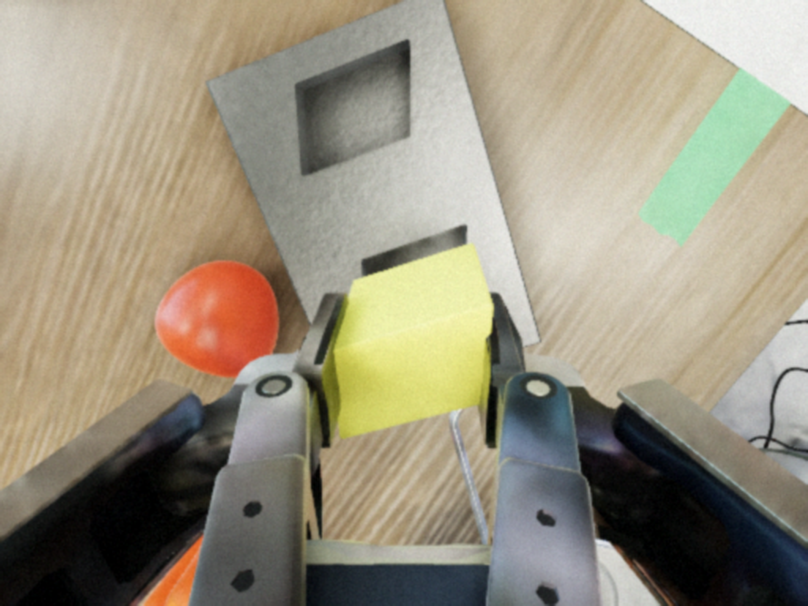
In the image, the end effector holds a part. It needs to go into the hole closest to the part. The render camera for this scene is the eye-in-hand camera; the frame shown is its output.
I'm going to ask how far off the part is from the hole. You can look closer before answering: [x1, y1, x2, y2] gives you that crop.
[280, 140, 550, 410]
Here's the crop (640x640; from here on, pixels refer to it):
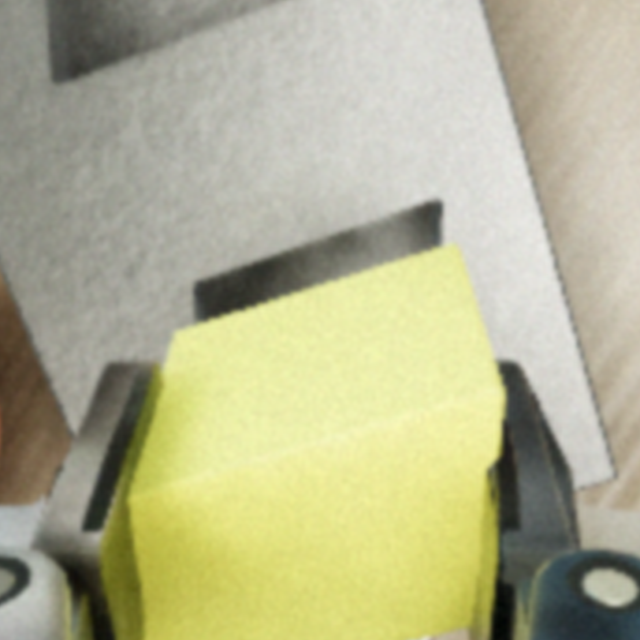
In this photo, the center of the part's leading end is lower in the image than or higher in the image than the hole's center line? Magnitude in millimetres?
0 mm
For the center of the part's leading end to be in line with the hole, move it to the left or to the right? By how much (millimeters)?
0 mm
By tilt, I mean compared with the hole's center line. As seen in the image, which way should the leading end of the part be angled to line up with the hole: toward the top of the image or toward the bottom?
bottom
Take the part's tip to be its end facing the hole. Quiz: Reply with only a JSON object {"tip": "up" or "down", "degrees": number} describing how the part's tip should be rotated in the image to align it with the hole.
{"tip": "down", "degrees": 11.1}
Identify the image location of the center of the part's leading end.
(313, 383)
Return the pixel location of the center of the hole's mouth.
(316, 335)
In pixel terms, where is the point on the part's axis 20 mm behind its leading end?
(310, 460)
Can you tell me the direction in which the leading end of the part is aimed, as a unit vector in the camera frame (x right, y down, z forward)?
[0.03, -0.46, 0.89]
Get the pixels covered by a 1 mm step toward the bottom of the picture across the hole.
6.1
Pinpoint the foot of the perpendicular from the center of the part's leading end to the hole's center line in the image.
(316, 380)
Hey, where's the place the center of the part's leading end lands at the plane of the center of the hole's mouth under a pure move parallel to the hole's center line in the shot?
(313, 337)
